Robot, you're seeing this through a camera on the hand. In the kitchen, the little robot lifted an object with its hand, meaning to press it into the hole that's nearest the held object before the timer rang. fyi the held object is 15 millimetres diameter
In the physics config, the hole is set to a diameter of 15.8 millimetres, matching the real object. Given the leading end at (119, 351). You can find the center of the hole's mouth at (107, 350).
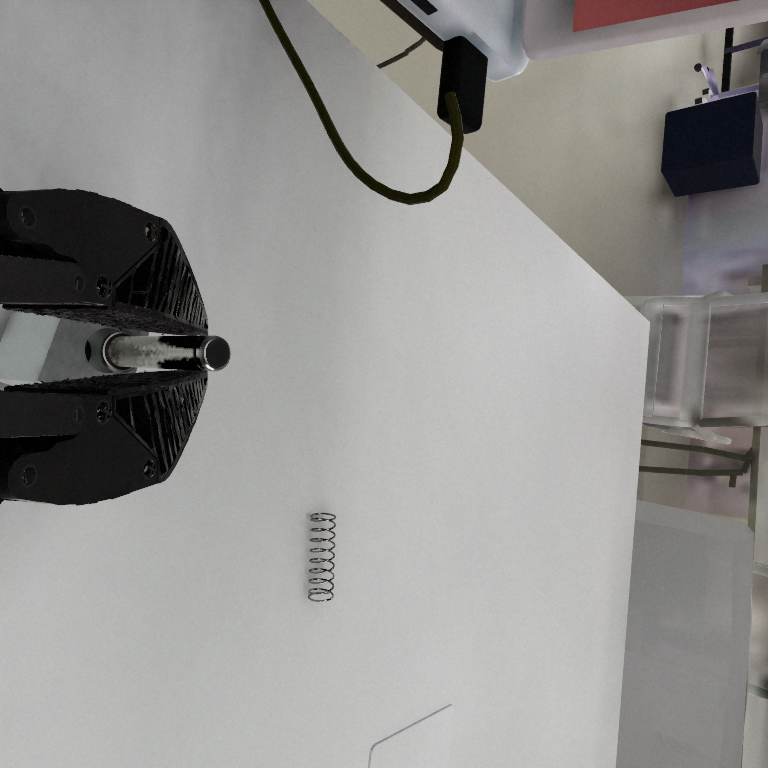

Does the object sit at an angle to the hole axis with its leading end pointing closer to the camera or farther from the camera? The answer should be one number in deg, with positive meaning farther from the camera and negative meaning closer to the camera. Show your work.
If it were straight, the object would be seen about 27° from end-on
It's seen about 27° from end-on
Its tail end leans 27 - 27 = 0°
Answer: 0

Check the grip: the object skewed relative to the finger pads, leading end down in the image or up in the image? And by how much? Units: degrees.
0 deg

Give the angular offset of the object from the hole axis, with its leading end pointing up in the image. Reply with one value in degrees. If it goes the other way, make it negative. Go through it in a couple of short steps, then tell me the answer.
Leading end at (119, 351)
50 mm back along its center line: (202, 353)
If it were straight, that would be at (201, 351)
The difference has a component of 2.2 px down in the image
At about 3.3 px/mm, that's 2.2 / 3.3 = 0.7 mm
Its tail end leans asin(0.7 / 50) = 1° that way, so its leading end points up in the image
Answer: 1

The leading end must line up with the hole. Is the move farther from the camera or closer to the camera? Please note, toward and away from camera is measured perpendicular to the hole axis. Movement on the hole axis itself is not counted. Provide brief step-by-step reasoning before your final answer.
Leading end at (119, 351), hole at (107, 350)
Gap along the axis ≈ 0.9 mm
Pushed straight in, it lands at (118, 351)
Its miss has a component of 10.3 px farther from the camera
Scale that way ≈ 2.79 px/mm
Offset = 10.3 / 2.79 = 3.7 mm
Answer: Closer
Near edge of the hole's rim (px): (84, 350)
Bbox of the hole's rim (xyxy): [84, 328, 129, 373]
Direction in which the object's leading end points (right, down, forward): [-0.79, -0.05, 0.62]
